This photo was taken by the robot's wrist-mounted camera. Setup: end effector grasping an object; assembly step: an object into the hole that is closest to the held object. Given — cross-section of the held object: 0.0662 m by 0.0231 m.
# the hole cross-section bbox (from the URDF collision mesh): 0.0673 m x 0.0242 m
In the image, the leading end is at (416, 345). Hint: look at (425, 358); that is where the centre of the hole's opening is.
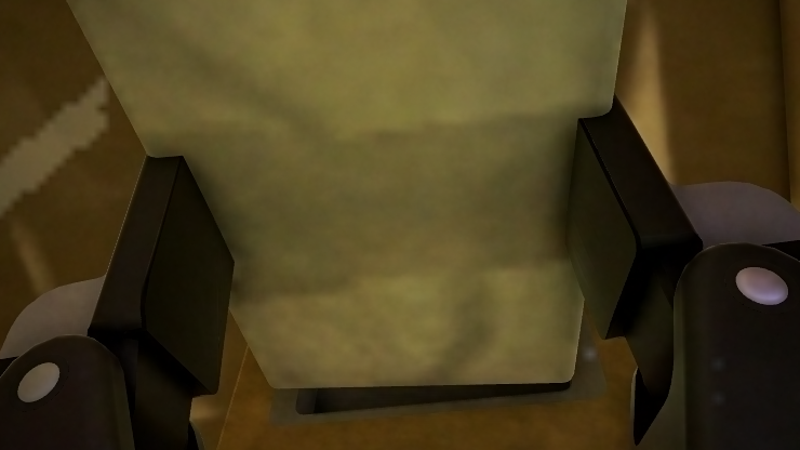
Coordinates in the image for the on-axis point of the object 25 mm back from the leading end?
(402, 271)

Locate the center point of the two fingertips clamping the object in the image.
(375, 122)

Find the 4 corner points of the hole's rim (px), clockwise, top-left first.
(309, 334), (554, 303), (574, 390), (293, 415)

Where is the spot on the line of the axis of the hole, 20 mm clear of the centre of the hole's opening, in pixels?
(405, 310)

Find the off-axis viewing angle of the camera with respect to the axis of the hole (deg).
35

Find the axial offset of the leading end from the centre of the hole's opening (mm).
12

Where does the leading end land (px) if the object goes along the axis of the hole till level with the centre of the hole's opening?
(428, 373)

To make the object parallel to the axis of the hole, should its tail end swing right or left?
left

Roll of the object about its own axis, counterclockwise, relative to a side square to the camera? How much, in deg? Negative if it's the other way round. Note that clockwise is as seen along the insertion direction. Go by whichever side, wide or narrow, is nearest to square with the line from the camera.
-10

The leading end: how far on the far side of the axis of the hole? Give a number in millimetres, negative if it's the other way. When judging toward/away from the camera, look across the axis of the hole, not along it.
-4

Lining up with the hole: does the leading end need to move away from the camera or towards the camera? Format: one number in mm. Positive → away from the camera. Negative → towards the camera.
4
